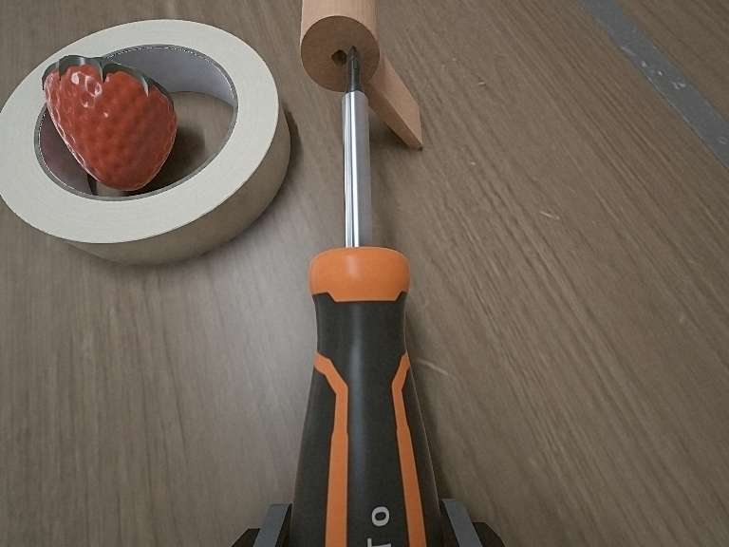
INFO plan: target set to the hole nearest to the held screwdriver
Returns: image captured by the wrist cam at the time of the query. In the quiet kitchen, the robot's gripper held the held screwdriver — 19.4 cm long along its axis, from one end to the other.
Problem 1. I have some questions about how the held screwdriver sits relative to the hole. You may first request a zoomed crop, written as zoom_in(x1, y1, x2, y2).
zoom_in(270, 0, 430, 160)
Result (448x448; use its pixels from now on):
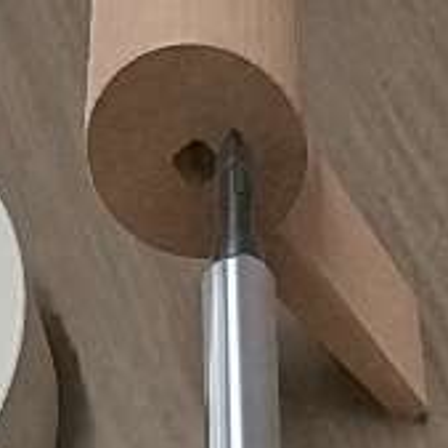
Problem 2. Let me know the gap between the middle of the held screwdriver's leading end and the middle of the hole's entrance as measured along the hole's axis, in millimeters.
1.2 mm
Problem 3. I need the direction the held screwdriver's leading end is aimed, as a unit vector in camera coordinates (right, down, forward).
[-0.03, -0.99, 0.15]
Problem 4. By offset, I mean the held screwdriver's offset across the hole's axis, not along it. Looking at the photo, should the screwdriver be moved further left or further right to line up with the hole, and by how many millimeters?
Further left, 4.6 mm
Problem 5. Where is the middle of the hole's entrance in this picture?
[197, 163]
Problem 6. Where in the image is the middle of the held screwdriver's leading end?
[234, 132]
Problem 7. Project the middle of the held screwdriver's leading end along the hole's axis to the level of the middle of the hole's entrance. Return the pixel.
[234, 125]
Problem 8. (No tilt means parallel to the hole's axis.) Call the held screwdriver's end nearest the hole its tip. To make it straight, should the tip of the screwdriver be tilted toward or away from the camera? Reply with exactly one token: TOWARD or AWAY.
AWAY
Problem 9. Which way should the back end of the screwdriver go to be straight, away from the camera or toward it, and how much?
Toward the camera, 10 degrees.
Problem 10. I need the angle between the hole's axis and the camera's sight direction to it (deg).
37°
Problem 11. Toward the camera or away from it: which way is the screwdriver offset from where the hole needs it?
Toward
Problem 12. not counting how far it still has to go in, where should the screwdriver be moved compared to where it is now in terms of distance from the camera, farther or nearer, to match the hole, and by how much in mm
farther, 4.8 mm
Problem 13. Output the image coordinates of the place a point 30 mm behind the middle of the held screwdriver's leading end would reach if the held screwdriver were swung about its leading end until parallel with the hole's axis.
[237, 332]
